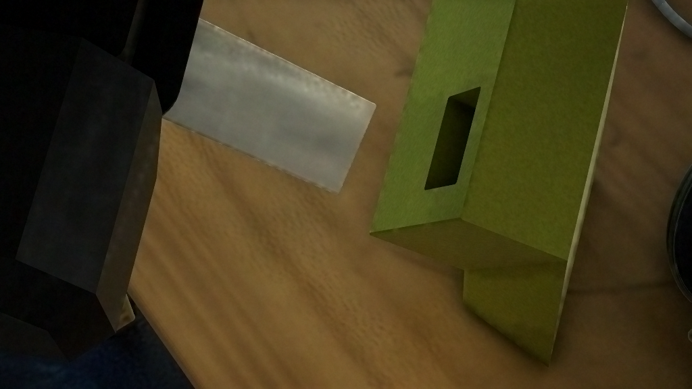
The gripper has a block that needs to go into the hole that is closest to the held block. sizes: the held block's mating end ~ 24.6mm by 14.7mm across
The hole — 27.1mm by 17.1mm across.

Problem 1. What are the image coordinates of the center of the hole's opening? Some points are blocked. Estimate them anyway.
(452, 139)

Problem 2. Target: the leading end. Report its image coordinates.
(345, 146)

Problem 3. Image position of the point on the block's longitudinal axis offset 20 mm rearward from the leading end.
(279, 115)

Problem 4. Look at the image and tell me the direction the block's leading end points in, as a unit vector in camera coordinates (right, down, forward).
[0.81, 0.36, 0.46]

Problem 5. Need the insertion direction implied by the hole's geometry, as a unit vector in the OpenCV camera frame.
[0.87, 0.33, 0.37]

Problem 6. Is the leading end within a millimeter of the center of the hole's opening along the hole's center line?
No

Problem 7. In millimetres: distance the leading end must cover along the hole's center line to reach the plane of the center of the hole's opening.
27.0 mm

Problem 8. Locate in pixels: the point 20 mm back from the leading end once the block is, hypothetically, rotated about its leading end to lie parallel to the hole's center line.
(275, 117)

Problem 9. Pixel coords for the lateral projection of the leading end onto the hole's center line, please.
(362, 101)

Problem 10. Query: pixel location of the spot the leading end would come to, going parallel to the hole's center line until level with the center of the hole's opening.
(435, 181)

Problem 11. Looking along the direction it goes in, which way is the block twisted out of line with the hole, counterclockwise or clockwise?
It's twisted 14.4° clockwise out of line.

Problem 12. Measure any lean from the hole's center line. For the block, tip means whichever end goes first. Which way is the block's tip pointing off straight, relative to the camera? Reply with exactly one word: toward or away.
away

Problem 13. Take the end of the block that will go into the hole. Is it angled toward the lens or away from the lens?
Away from the lens

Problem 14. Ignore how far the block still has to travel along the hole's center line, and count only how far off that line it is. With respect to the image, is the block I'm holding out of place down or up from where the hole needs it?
down

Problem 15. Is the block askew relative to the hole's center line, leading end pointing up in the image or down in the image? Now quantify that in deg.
2.9 degrees down

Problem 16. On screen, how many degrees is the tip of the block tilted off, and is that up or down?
2.9°, down

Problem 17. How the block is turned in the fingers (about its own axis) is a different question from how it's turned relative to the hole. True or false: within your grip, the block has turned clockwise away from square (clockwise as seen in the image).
True
